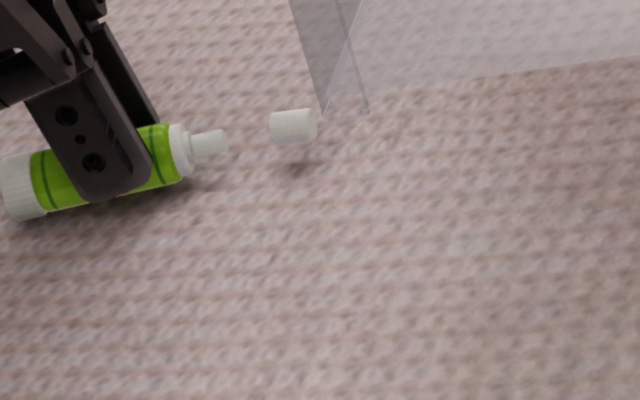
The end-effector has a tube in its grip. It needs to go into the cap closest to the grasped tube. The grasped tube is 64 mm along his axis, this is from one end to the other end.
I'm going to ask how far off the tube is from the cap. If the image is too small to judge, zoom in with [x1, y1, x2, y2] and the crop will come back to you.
[130, 50, 300, 220]
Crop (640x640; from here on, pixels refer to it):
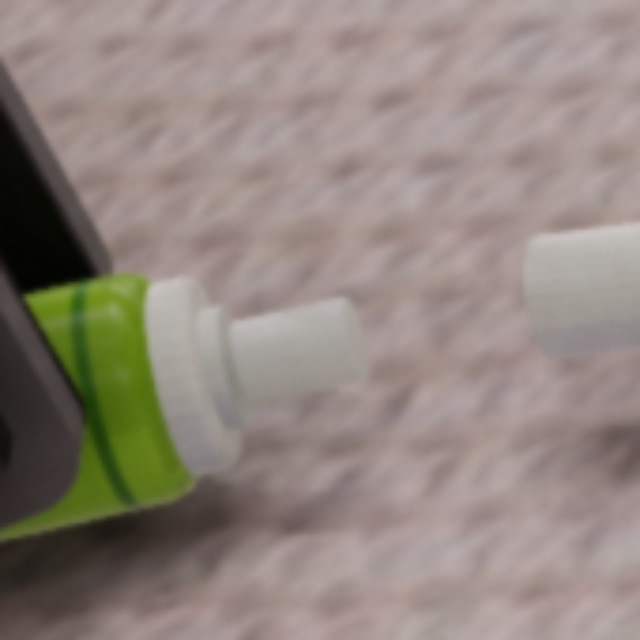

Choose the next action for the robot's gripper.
Tilt the tube's back end 6° toward the top of the picture and 9° away from the viewer, pivoting on its leading end. Move the tube 1 mm toward the top of the picture and 2 mm away from the viewer. Then slide it straight in.
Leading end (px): (356, 338)
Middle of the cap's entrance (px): (544, 297)
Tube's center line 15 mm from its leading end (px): (164, 382)
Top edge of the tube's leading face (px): (346, 296)
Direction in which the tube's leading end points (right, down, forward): [0.96, -0.22, -0.15]
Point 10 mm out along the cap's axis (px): (418, 313)
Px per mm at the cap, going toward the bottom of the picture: 13.4
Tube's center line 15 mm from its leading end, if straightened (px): (169, 361)
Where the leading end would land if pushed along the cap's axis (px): (537, 315)
